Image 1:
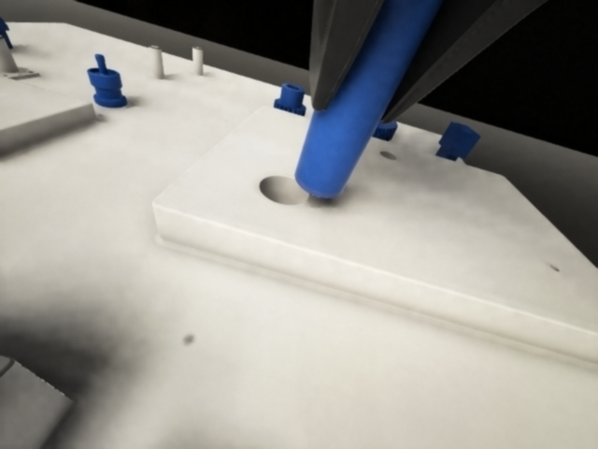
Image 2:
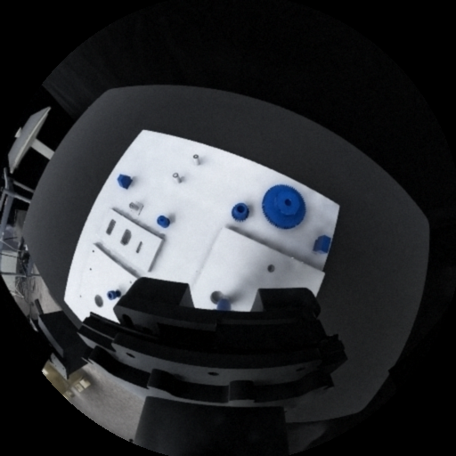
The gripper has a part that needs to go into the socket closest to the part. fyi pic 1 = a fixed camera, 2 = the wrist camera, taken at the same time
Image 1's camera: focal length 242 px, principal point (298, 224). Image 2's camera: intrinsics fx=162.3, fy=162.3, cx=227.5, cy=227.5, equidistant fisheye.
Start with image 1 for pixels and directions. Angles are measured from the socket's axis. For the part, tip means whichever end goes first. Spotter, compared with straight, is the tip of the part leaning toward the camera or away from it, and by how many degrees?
Away from the camera, 7°
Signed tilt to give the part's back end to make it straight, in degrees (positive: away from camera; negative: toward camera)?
+7°
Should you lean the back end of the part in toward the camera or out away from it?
away
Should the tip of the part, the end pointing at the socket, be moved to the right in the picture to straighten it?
Yes
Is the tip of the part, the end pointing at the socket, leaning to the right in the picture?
No
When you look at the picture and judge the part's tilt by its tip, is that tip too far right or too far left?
The tip is too far left.
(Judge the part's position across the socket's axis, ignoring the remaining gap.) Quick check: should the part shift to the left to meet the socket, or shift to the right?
It should shift to the left.
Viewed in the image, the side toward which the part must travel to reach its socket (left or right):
Left
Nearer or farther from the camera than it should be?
nearer
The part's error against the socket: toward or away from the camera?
Toward
